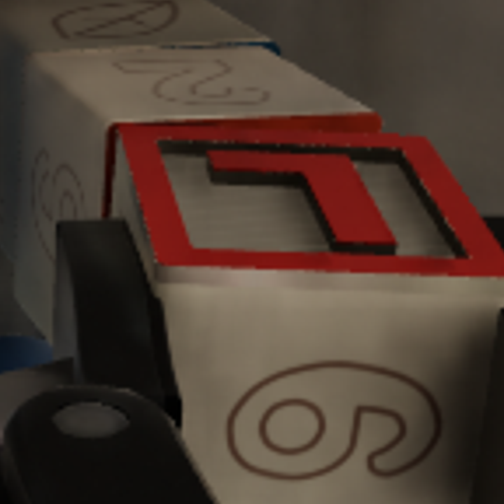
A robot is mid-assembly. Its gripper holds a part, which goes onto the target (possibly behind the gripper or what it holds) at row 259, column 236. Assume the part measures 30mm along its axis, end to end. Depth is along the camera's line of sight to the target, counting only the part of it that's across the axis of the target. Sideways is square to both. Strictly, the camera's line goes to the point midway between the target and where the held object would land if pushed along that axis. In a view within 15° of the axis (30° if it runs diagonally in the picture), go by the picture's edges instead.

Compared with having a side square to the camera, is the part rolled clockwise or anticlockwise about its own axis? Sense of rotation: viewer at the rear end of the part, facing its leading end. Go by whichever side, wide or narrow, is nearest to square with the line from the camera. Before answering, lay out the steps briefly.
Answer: Across its leading end, its midline runs from (104, 263) to (402, 273)
Square to the camera, that would run from (112, 318) to (398, 217)
So it's rolled about 24° clockwise
Answer: clockwise
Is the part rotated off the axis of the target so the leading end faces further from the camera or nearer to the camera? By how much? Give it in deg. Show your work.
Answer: Leading end at (253, 268)
20 mm back along its center line: (291, 371)
If it were straight, that would be at (341, 348)
The difference has a component of 17.0 px nearer to the camera
At about 9.62 px/mm, that's 17.0 / 9.62 = 1.8 mm
Its rear end leans asin(1.8 / 20) = 5° that way, so its leading end points further from the camera
Answer: 5° further
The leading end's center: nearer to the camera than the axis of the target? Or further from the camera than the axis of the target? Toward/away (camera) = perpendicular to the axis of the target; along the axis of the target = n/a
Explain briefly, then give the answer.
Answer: Leading end at (253, 268), target at (236, 259)
Gap along the axis ≈ 6.6 mm
Pushed straight on, it lands at (228, 245)
Its miss has a component of 16.1 px nearer to the camera
Scale that way ≈ 8.63 px/mm
Offset = 16.1 / 8.63 = 1.9 mm
Answer: nearer
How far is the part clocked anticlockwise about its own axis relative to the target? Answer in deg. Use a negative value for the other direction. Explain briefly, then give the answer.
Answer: Across its leading end, its midline runs from (104, 263) to (402, 273)
Matched to the target, that would run from (104, 263) to (402, 272)
So it's rolled about 0°
Answer: 0
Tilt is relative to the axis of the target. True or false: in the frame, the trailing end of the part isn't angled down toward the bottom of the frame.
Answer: False
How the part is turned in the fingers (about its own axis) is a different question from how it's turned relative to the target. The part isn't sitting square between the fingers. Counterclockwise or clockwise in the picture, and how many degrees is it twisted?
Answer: Clockwise, 3°
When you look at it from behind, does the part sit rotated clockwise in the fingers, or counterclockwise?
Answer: clockwise
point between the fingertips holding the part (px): (270, 320)
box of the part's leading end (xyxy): [92, 122, 425, 403]
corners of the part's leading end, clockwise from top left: (117, 122), (425, 134), (380, 403), (92, 393)
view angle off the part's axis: 29°
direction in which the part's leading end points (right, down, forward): [-0.01, -0.42, 0.91]
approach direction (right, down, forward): [-0.23, -0.32, 0.92]
